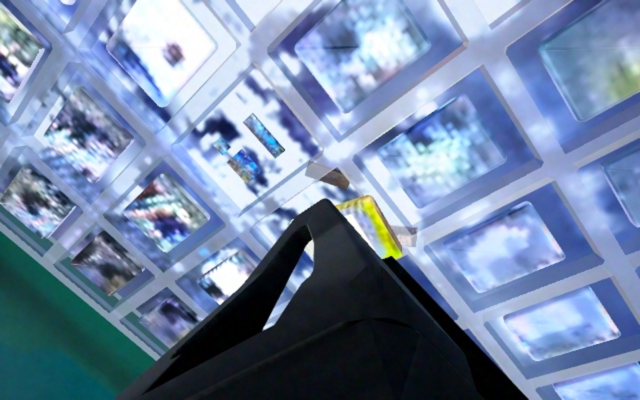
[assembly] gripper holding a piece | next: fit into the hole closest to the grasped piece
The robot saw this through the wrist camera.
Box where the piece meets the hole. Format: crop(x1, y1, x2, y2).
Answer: crop(180, 50, 510, 380)
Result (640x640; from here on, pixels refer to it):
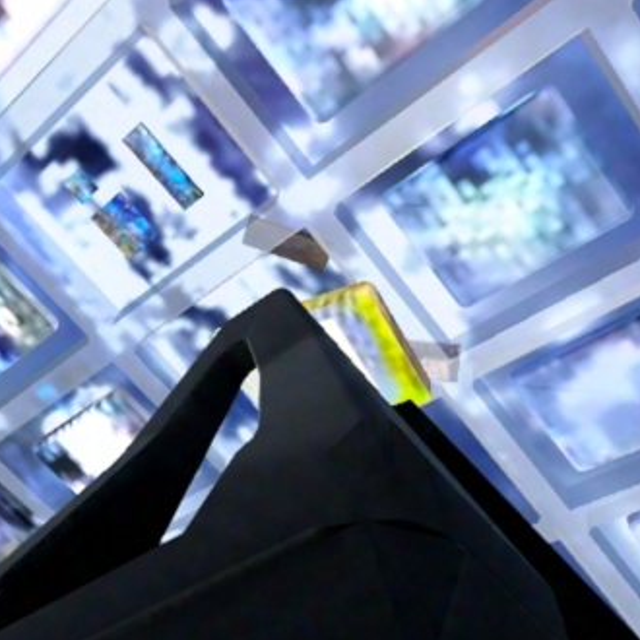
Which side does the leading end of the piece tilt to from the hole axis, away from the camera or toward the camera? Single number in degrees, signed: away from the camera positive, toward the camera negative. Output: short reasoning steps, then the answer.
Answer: Leading end at x=321, y=355
10 mm back along its center line: x=313, y=395
If it were straight, that would be at x=314, y=386
The difference has a component of 9.2 px away from the camera
At about 4.74 px/mm, that's 9.2 / 4.74 = 1.9 mm
Its back end leans asin(1.9 / 10) = 11° that way, so its leading end points toward the camera
=> -11
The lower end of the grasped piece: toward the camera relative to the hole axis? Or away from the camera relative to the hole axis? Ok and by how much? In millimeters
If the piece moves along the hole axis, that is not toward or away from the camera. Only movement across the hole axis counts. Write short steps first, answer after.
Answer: Leading end at x=321, y=355, hole at x=270, y=360
Gap along the axis ≈ 5.3 mm
Pushed straight in, it lands at x=325, y=340
Its miss has a component of 35.7 px toward the camera
Scale that way ≈ 4.31 px/mm
Offset = 35.7 / 4.31 = 8.3 mm
=> Toward, 8.3 mm
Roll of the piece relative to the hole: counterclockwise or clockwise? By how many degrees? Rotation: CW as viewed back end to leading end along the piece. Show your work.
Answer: Across its leading end, its midline runs from x=249, y=375 to x=404, y=332
Matched to the hole, that would run from x=258, y=386 to x=394, y=319
So it's rolled about 11° clockwise
=> Clockwise, 11°
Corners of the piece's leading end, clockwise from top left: x=212, y=327, x=371, y=275, x=433, y=382, x=282, y=418
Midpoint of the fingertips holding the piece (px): x=313, y=356
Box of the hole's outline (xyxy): [129, 225, 424, 468]
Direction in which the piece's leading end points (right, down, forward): [0.20, -0.62, 0.76]
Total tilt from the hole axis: 11°
